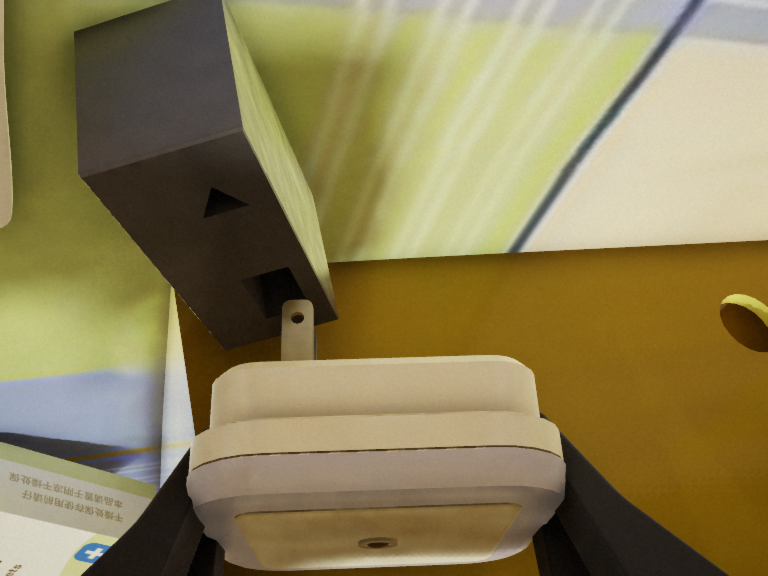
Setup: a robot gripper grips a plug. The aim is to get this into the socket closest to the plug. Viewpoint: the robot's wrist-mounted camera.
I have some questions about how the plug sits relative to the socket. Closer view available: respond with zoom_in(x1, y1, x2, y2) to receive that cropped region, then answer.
zoom_in(150, 210, 490, 550)
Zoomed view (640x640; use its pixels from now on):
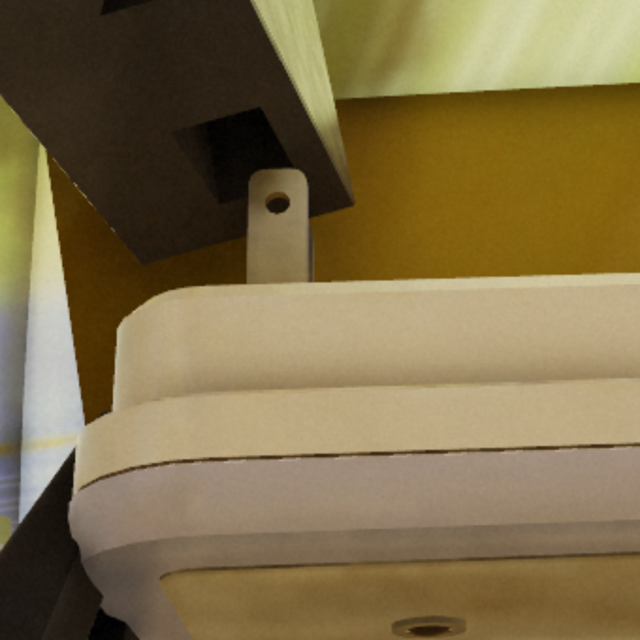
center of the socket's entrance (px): [238, 157]
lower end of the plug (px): [282, 197]
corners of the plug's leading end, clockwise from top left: [249, 169], [306, 168], [313, 223], [260, 224]
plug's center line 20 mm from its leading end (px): [280, 361]
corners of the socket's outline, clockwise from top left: [170, 132], [260, 106], [301, 181], [219, 204]
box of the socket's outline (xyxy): [170, 106, 301, 204]
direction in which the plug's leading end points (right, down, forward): [-0.04, -0.88, 0.48]
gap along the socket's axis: 4 mm
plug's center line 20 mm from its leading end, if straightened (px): [311, 355]
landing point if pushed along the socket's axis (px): [276, 166]
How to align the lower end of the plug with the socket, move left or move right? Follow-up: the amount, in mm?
4 mm left
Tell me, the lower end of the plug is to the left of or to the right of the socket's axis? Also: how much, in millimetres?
4 mm right
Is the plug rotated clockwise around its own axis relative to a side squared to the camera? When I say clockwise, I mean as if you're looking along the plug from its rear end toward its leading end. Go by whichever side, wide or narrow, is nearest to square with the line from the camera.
no
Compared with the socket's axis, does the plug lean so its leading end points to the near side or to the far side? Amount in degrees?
2 deg to the near side
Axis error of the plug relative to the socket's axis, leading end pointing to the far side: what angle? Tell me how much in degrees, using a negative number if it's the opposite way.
-2
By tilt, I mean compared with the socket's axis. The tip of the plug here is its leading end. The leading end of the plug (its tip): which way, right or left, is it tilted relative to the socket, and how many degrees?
Right, 10°
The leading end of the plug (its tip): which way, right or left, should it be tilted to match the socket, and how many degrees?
Left, 10°
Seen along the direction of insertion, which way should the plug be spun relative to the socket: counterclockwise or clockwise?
It should be spun counterclockwise.
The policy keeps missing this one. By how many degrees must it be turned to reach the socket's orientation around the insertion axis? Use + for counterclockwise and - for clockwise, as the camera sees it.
11°
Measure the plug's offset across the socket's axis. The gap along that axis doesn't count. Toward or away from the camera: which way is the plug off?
Away from the camera
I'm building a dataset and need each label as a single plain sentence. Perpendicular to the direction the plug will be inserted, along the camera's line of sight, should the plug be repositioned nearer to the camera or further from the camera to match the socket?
It should be repositioned nearer to the camera.
